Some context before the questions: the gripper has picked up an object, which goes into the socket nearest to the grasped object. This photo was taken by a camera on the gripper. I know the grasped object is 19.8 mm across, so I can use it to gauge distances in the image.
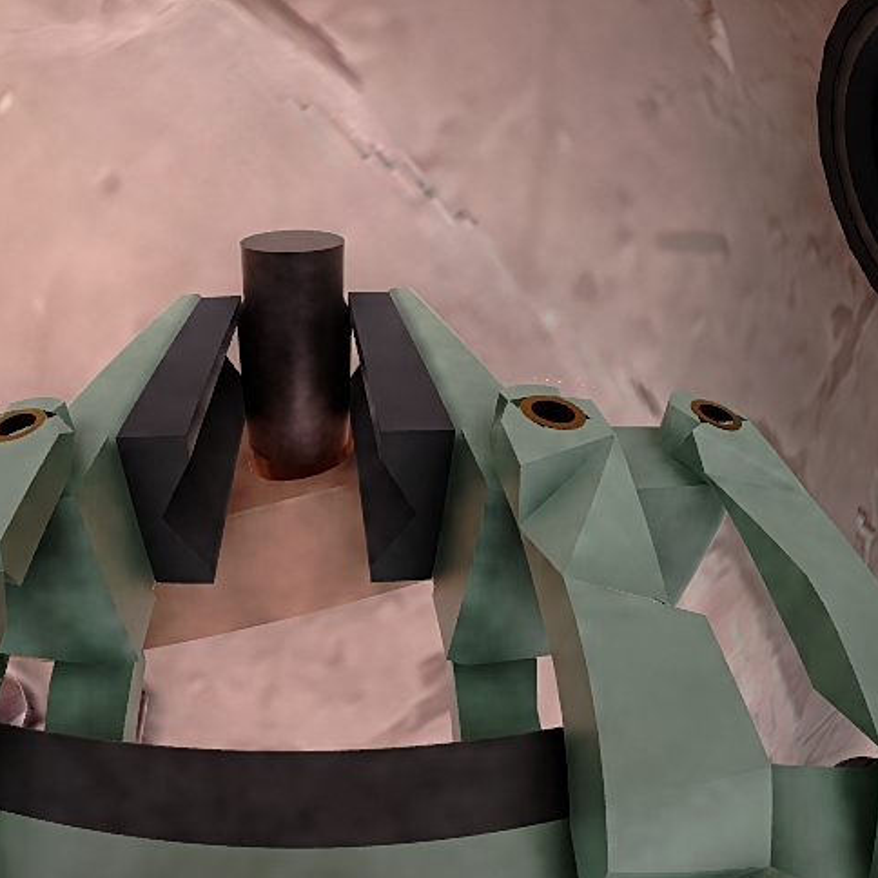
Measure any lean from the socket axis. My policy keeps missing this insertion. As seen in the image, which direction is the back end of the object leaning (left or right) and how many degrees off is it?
Right, 9.8 degrees
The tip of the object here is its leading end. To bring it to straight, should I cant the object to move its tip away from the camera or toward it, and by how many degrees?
Tip toward the camera, 9.9°
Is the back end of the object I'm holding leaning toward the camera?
Yes.
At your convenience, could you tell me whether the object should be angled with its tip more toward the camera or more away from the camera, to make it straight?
Toward
